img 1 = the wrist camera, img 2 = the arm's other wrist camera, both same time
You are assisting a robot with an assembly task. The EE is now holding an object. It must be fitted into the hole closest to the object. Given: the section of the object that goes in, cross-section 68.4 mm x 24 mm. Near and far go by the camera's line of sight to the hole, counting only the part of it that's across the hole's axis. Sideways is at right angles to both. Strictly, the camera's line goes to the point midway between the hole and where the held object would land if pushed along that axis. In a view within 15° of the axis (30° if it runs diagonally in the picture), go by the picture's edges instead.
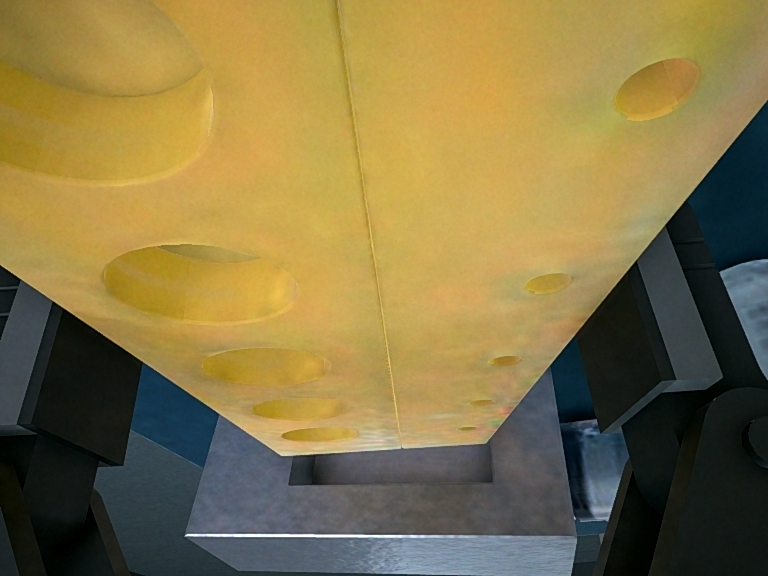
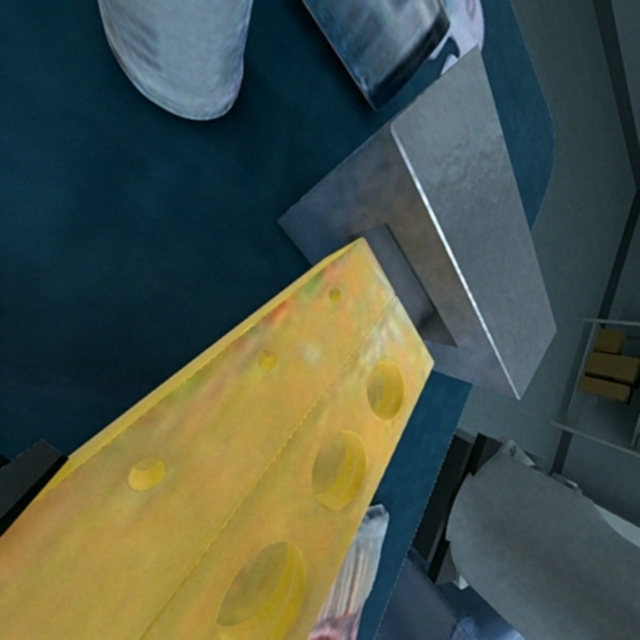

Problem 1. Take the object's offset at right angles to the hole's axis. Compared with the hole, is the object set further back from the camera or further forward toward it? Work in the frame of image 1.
Further back
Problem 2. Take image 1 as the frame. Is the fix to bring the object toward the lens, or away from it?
Toward the lens, 8 mm.
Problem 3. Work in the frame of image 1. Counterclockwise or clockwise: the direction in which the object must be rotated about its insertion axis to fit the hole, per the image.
clockwise
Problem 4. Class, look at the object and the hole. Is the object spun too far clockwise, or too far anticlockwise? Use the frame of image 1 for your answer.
anticlockwise
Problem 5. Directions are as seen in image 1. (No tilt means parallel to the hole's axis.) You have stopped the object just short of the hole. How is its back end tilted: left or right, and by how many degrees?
Right, 2°
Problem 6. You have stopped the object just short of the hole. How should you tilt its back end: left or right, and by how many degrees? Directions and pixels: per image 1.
Left, 2°
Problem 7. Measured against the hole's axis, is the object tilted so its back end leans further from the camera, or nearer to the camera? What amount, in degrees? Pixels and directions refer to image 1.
nearer, 19 degrees
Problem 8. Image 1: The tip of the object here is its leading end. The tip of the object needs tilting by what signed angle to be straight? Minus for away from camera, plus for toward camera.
+19°
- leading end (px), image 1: [381, 414]
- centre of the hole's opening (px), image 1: [388, 448]
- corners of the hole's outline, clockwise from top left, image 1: [300, 418], [488, 411], [493, 482], [287, 485]
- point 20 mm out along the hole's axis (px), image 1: [376, 421]
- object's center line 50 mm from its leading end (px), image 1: [372, 372]
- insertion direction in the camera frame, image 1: [0.21, 0.65, 0.73]
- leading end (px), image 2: [380, 309]
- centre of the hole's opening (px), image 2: [404, 294]
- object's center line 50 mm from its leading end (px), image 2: [319, 390]
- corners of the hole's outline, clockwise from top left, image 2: [345, 236], [386, 222], [458, 347], [414, 338]
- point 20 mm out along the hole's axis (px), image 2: [378, 326]
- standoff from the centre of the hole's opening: 10 mm
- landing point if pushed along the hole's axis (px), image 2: [392, 295]
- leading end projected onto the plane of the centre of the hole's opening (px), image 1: [387, 427]
